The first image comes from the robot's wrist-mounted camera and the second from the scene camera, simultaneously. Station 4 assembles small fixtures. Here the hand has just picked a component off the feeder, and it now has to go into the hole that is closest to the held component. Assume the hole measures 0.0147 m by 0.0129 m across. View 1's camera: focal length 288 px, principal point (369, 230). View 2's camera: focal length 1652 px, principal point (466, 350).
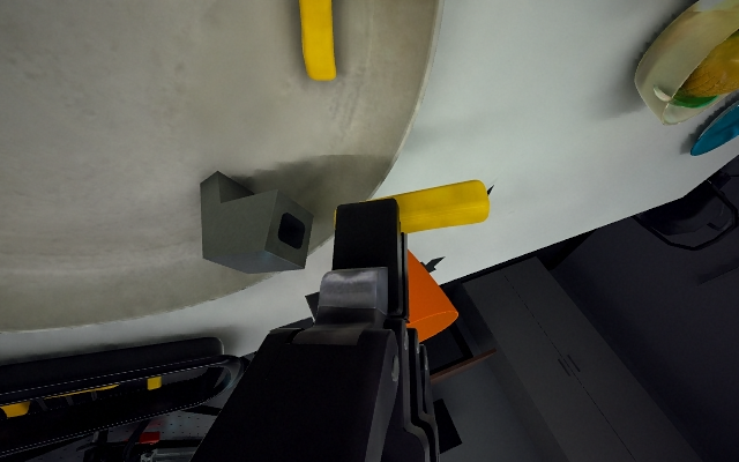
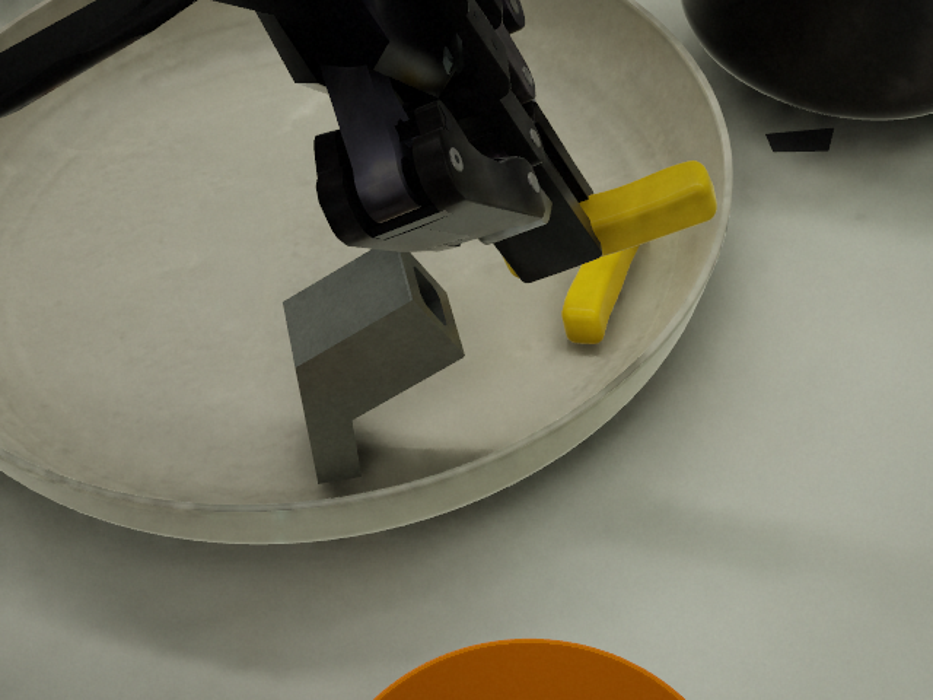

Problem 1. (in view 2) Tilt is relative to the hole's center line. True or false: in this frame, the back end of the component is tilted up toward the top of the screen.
False
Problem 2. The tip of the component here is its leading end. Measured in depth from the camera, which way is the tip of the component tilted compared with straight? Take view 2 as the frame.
Away from the camera
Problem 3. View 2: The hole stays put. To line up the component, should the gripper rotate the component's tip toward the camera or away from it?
Rotate the tip 3.4° toward the camera.
